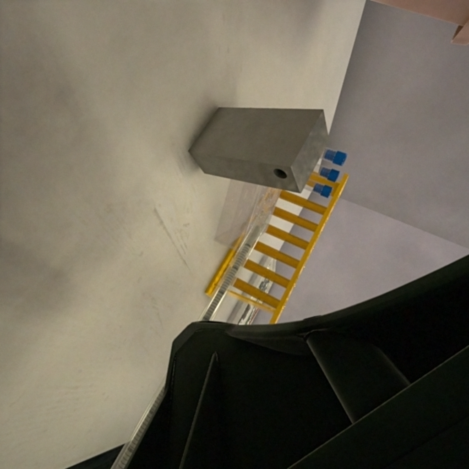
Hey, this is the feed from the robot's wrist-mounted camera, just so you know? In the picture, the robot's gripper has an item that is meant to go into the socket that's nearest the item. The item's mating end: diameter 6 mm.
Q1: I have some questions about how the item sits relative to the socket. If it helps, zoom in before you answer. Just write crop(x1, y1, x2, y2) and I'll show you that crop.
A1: crop(220, 140, 350, 270)
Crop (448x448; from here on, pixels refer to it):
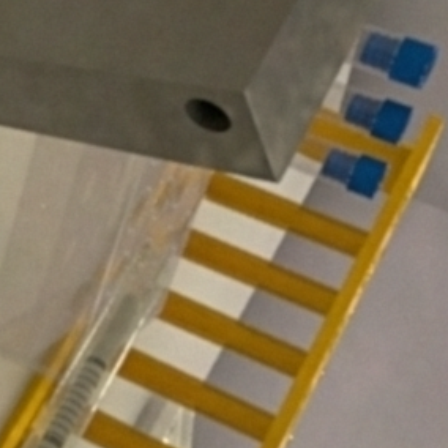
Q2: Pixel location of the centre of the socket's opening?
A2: (207, 115)
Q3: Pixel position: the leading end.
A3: (157, 256)
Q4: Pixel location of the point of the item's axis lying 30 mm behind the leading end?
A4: (59, 428)
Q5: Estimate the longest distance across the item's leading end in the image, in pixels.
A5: 39 px
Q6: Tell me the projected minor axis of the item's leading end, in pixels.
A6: 19 px
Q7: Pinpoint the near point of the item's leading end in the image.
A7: (162, 248)
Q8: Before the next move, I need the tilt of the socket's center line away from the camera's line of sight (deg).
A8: 59°
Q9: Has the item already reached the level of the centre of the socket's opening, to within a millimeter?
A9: No
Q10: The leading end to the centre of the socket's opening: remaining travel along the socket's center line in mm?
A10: 27.9 mm
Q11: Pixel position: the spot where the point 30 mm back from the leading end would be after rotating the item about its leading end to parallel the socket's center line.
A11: (57, 434)
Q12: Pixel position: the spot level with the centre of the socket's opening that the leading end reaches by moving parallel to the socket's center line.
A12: (241, 108)
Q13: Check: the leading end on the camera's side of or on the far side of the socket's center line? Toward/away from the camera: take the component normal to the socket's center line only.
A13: Camera's side
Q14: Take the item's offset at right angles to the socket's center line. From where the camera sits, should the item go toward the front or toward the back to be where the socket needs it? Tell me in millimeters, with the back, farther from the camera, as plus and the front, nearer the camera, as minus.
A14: +6.6 mm
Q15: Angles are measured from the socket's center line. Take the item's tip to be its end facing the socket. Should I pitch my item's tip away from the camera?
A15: No.
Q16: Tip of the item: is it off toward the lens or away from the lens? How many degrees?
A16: Away from the lens, 7°
